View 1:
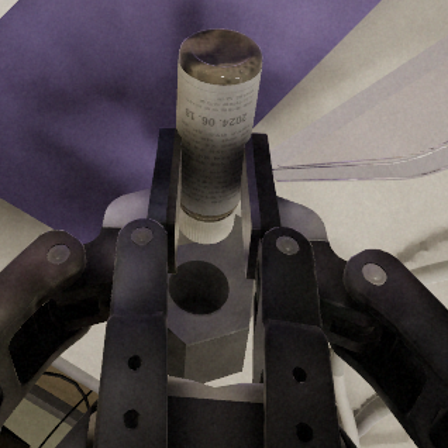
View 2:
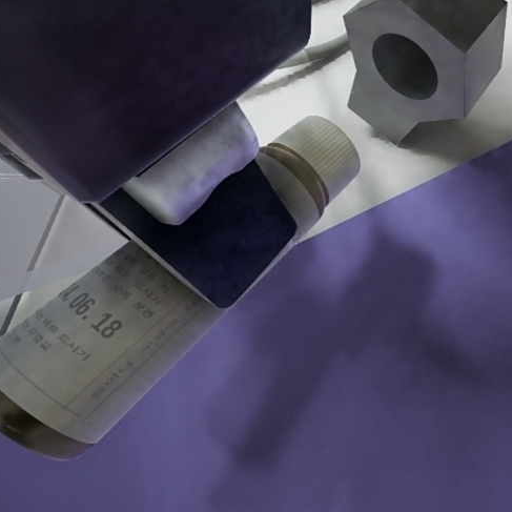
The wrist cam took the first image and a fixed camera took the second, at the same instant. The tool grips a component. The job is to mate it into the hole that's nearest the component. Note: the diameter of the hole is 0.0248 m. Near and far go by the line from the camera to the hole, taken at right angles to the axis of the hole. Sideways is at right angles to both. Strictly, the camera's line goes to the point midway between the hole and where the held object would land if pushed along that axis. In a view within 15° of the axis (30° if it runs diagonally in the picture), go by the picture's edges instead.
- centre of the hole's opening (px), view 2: [404, 68]
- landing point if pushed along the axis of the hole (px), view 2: [403, 69]
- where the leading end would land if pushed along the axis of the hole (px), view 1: [199, 285]
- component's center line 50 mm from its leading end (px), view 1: [214, 121]
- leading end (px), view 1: [205, 220]
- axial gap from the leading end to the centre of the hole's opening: 36.9 mm
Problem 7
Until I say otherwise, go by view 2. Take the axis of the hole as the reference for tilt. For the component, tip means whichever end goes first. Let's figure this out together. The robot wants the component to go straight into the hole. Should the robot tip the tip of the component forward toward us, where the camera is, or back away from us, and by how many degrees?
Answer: Forward toward us, 5 degrees.
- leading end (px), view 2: [331, 146]
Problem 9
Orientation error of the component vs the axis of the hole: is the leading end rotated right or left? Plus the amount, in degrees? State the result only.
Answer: right, 5 degrees
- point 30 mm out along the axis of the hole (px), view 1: [202, 233]
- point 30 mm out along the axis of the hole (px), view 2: [347, 129]
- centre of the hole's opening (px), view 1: [198, 286]
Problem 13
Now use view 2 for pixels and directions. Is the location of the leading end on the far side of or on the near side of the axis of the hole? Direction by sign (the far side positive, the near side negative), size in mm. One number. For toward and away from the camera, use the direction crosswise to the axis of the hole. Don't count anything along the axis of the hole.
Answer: 0.5
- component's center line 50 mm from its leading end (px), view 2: [169, 287]
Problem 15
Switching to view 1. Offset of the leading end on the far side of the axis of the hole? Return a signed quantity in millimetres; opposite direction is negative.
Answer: 0.4
